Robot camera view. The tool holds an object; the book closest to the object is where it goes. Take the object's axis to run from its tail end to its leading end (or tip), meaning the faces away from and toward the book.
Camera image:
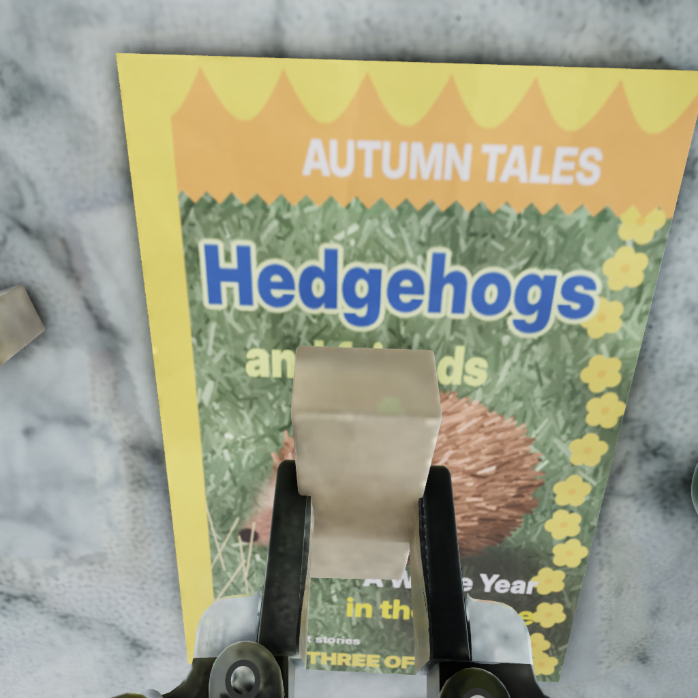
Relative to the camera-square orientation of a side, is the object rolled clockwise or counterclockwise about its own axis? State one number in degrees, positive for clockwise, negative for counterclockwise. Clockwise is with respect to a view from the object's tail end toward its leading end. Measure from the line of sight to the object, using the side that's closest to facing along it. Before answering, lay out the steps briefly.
Across its leading end, its midline runs from (303, 451) to (413, 454)
Square to the camera, that would run from (303, 452) to (414, 453)
So it's rolled about 2° clockwise
Final answer: 2
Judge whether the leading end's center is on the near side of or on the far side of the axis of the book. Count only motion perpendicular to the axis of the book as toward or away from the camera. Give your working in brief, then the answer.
Leading end at (358, 452), book at (384, 436)
Gap along the axis ≈ 30.0 mm
Pushed straight on, it lands at (360, 392)
Its miss has a component of 43.7 px to the near side
Scale that way ≈ 3.11 px/mm
Offset = 43.7 / 3.11 = 14.1 mm
Final answer: Near side
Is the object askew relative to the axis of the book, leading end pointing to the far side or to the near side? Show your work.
Leading end at (358, 452)
10 mm back along its center line: (358, 492)
If it were straight, that would be at (357, 478)
The difference has a component of 16.5 px to the far side
At about 3.83 px/mm, that's 16.5 / 3.83 = 4.3 mm
Its tail end leans asin(4.3 / 10) = 25° that way, so its leading end points to the near side
Final answer: Near side
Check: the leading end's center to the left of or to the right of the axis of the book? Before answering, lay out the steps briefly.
Leading end at (358, 452), book at (384, 436)
Gap along the axis ≈ 30.0 mm
Pushed straight on, it lands at (360, 392)
Its miss has a component of 23.2 px left
Scale that way ≈ 3.56 px/mm
Offset = 23.2 / 3.56 = 6.5 mm
Final answer: Left
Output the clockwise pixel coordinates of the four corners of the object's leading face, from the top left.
(295, 343), (434, 346), (399, 524), (308, 522)
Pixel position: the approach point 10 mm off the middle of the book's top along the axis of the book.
(385, 455)
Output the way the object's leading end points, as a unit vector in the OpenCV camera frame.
[0.01, -0.75, 0.66]
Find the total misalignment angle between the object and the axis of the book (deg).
26°
